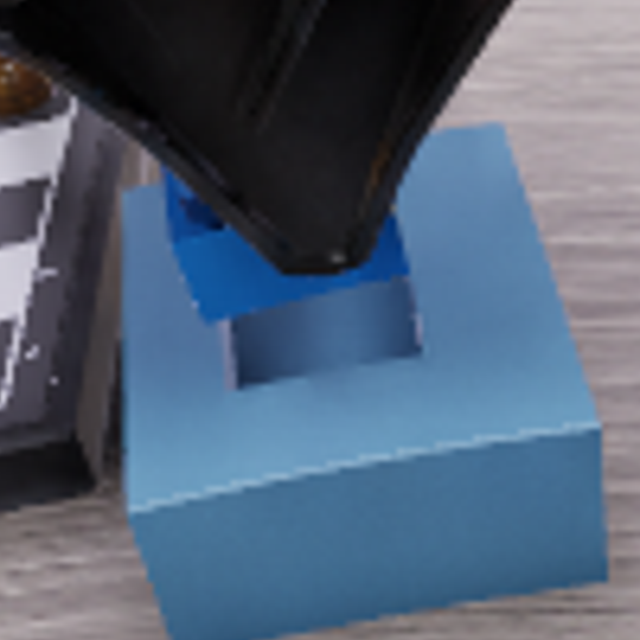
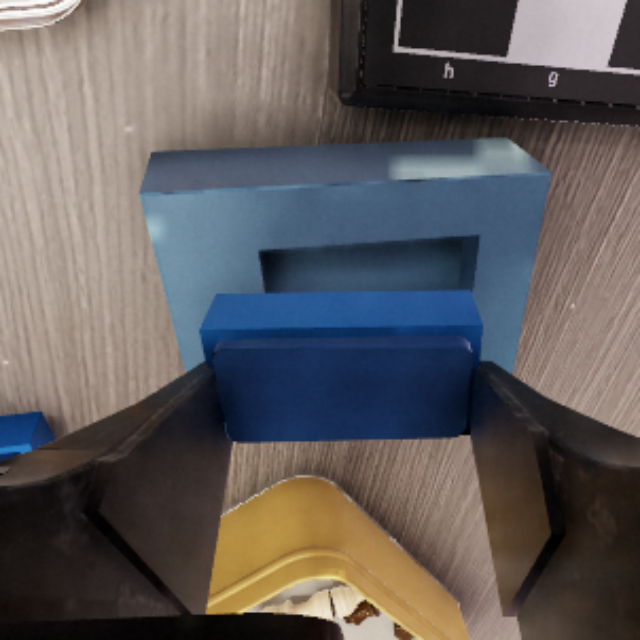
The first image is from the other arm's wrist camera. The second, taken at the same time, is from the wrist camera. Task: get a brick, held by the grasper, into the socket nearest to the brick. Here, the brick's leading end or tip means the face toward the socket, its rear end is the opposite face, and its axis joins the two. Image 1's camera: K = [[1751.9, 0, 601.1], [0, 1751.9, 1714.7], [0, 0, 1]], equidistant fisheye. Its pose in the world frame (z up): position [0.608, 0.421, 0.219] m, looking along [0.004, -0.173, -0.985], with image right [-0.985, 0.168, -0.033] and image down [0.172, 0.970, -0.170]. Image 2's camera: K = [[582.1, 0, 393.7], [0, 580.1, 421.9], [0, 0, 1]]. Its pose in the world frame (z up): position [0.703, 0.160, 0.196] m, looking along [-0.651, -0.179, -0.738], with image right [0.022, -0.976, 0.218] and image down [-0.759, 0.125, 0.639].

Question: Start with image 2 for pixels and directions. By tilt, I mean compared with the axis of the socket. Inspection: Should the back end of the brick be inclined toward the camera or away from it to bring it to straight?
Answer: The back end should be inclined 7° away from the camera.
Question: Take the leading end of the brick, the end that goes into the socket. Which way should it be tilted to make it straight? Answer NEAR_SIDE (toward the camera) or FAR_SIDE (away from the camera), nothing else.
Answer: NEAR_SIDE
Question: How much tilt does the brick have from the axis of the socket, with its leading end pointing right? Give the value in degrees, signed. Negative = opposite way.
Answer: 9
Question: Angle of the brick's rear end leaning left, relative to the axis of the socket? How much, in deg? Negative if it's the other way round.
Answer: 9
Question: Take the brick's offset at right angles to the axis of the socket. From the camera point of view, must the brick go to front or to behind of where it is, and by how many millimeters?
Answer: To behind, 4.2 mm
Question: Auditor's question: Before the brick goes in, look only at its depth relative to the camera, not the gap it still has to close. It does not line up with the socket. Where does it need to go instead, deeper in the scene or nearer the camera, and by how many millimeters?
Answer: Deeper in the scene, 4.2 mm
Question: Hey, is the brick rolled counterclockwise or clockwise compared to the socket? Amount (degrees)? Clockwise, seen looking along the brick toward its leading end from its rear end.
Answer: 0°
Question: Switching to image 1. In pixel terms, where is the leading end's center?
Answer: (285, 180)
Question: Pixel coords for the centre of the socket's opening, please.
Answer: (311, 276)
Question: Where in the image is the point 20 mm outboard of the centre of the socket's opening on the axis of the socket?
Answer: (294, 188)
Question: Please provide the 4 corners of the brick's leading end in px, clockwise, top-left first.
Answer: (176, 103), (361, 57), (411, 274), (203, 326)
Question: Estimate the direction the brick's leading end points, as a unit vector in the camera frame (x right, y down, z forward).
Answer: [0.07, -0.02, 1.00]
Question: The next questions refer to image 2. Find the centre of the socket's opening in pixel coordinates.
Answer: (373, 294)
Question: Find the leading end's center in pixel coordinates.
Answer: (347, 347)
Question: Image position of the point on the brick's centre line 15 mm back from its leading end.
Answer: (345, 377)
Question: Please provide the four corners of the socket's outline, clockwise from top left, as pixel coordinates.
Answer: (258, 250), (480, 234), (468, 330), (271, 350)
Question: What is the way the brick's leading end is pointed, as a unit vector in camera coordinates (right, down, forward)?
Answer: [-0.04, -0.59, 0.80]
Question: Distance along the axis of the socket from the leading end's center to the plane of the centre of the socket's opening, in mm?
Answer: 29.2 mm
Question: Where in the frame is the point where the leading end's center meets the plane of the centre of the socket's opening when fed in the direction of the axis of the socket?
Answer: (332, 295)
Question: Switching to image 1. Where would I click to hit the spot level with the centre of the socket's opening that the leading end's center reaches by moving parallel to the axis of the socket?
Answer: (312, 312)
